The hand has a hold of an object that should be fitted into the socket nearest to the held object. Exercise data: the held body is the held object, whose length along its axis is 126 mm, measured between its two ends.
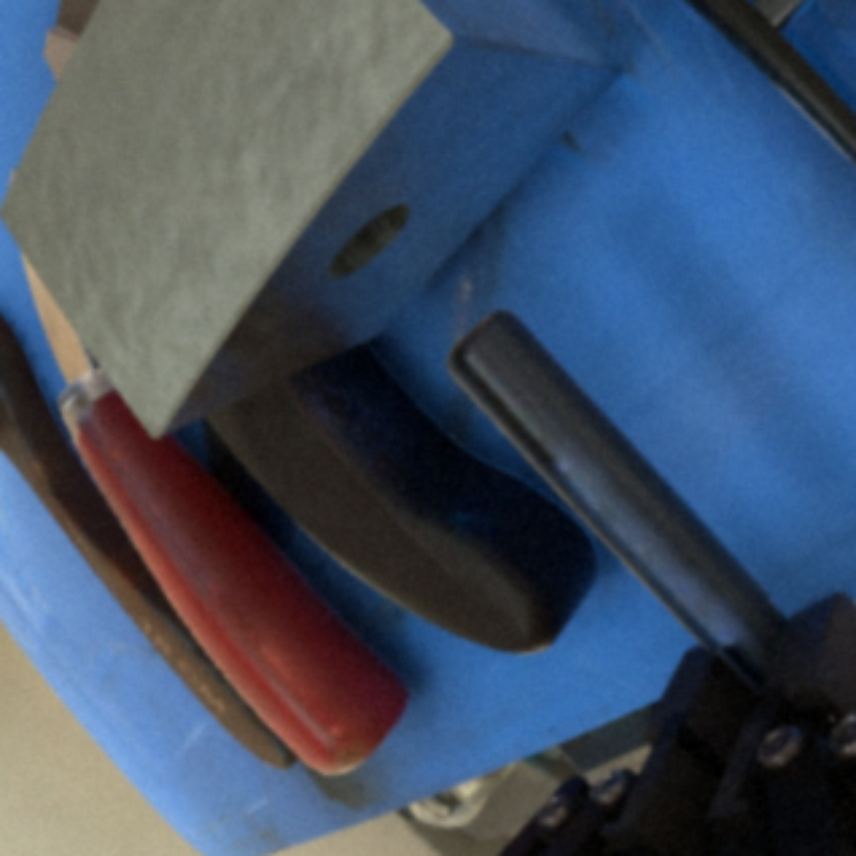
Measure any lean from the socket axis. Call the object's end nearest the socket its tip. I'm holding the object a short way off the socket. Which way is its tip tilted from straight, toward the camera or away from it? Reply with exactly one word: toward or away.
toward
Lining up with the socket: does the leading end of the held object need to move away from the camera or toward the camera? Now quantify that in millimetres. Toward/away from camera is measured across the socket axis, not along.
Toward, 7.5 mm
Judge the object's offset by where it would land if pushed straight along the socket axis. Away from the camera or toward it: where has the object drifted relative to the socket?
Away from it
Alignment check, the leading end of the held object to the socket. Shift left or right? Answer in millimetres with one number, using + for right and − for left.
-2.1
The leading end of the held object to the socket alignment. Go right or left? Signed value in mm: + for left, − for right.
+2.1
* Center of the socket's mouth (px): (370, 242)
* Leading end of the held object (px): (472, 329)
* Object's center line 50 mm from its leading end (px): (737, 621)
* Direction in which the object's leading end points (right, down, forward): [-0.66, -0.74, -0.14]
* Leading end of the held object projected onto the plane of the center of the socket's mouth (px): (395, 243)
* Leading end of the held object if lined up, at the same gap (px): (451, 334)
